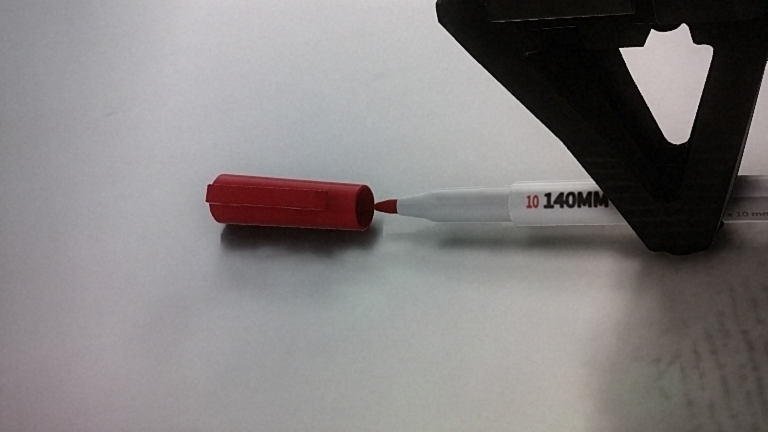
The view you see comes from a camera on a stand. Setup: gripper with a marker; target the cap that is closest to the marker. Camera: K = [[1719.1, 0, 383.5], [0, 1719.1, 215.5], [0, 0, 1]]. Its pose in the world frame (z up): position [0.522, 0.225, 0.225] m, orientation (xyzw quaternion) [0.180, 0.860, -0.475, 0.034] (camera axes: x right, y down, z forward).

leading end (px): (374, 206)
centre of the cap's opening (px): (364, 207)
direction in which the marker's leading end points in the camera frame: [-0.92, 0.02, 0.40]
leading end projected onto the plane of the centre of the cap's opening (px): (364, 206)
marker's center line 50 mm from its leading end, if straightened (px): (574, 219)
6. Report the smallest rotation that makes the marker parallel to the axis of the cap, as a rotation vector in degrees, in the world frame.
[-1, -1, -5]
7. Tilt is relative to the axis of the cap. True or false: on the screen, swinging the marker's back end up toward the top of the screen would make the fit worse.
True
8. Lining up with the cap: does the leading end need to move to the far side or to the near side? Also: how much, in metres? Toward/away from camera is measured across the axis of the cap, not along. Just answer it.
0.000 m
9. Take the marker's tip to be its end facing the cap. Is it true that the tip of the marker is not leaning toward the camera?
No
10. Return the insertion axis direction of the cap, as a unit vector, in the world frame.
[0.76, -0.65, 0.01]
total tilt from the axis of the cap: 6°
